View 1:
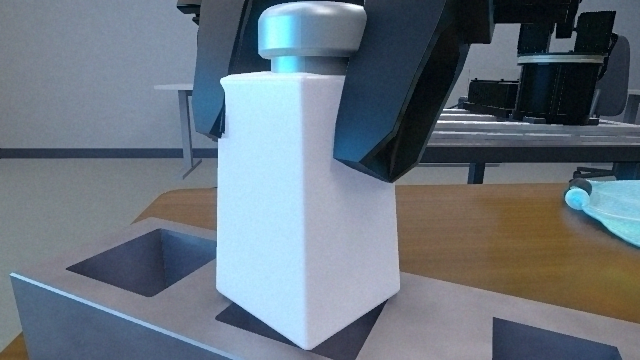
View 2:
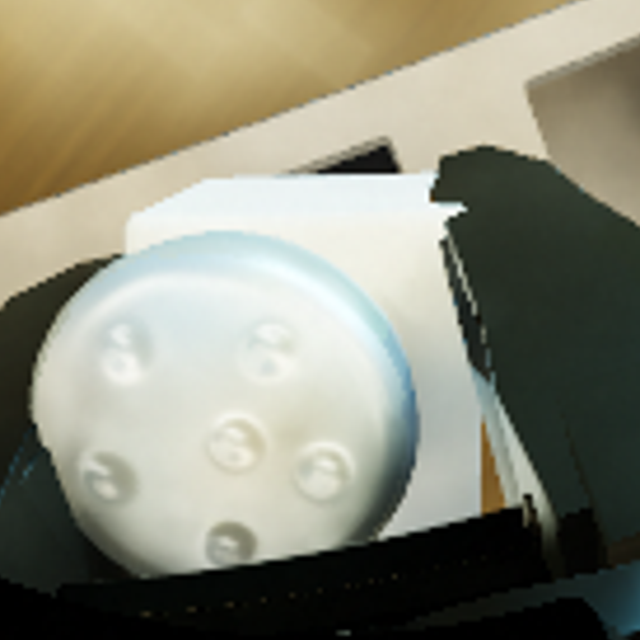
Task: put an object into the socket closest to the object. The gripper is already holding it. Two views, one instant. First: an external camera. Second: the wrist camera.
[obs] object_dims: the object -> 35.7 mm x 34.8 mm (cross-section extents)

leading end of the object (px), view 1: (308, 291)
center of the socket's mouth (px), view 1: (312, 299)
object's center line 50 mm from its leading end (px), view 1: (310, 99)
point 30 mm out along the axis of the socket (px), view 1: (313, 190)
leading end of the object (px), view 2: (327, 300)
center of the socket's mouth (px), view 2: (312, 294)
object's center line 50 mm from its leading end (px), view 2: (297, 390)
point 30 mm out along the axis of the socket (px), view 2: (289, 330)
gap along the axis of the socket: 1.2 mm
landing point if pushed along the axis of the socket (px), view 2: (327, 298)
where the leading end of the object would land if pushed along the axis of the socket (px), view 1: (308, 295)

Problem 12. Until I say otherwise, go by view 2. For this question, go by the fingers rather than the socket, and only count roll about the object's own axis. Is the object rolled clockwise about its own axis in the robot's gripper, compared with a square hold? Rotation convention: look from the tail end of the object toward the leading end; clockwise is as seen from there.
yes

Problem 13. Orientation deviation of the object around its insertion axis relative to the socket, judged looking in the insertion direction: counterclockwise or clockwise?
clockwise

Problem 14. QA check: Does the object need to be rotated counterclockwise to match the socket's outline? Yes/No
Yes

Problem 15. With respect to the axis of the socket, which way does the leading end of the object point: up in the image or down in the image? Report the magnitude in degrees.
up, 1°

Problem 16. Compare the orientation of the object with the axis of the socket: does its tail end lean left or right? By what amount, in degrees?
right, 1°

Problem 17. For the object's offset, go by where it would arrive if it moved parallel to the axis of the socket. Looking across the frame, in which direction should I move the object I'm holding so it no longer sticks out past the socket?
To the left.

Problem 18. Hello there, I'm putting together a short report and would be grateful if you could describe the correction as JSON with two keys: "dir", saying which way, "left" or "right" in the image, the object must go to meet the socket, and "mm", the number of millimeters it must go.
{"dir": "left", "mm": 2.1}

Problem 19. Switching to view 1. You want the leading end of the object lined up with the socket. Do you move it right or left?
right

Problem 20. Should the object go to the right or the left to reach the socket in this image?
The right
